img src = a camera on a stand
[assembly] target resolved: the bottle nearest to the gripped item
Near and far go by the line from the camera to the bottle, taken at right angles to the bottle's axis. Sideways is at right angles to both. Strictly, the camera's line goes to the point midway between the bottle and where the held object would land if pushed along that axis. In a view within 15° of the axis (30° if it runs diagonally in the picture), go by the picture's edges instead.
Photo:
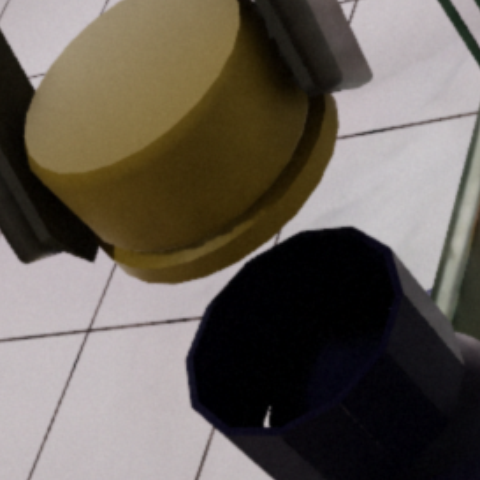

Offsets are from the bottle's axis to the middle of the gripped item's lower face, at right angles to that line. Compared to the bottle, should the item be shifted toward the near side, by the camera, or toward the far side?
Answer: Toward the near side, 28.3 mm.
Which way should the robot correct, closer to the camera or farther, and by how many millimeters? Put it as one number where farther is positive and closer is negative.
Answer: -28.3 mm
